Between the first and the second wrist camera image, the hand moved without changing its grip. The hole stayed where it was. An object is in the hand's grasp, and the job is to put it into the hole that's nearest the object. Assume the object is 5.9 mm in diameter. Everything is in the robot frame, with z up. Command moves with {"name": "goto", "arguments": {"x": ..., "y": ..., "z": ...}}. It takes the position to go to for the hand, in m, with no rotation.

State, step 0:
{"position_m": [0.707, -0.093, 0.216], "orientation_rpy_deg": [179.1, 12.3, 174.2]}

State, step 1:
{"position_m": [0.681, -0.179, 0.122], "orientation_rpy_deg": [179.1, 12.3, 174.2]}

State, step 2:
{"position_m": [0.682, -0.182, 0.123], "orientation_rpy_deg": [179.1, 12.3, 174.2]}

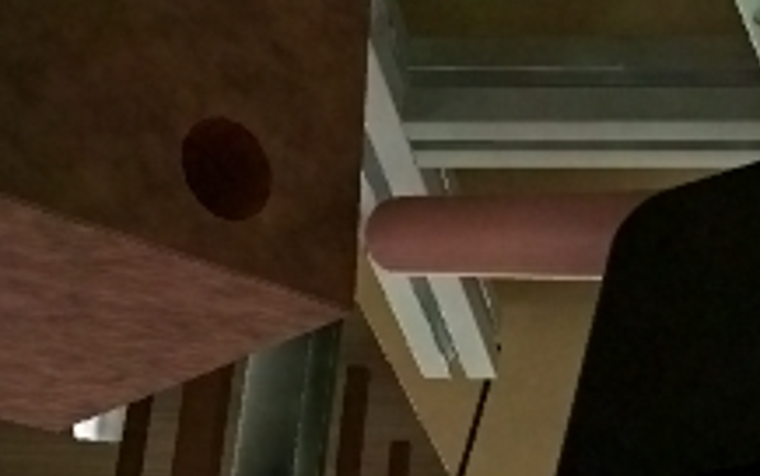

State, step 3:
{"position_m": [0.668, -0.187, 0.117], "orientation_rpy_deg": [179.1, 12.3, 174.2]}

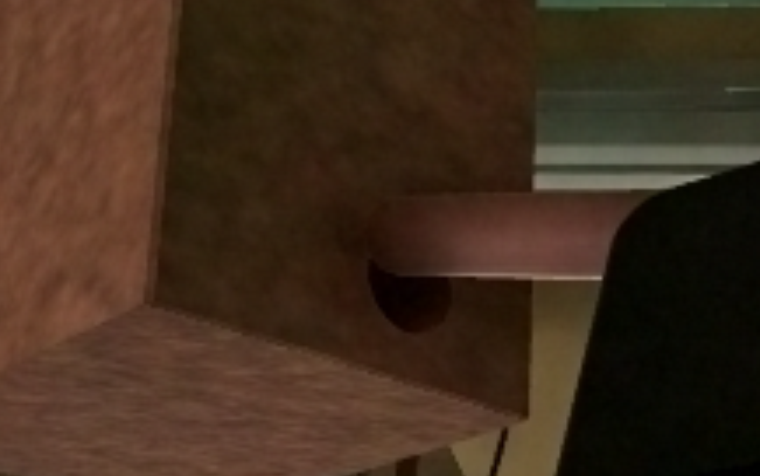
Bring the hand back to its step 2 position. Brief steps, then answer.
Now at [0.668, -0.187, 0.117]
Move by [0.014, 0.005, 0.006]
x: 0.668 + 0.014 = 0.682
y: -0.187 + 0.005 = -0.182
z: 0.117 + 0.006 = 0.123
=> {"name": "goto", "arguments": {"x": 0.682, "y": -0.182, "z": 0.123}}
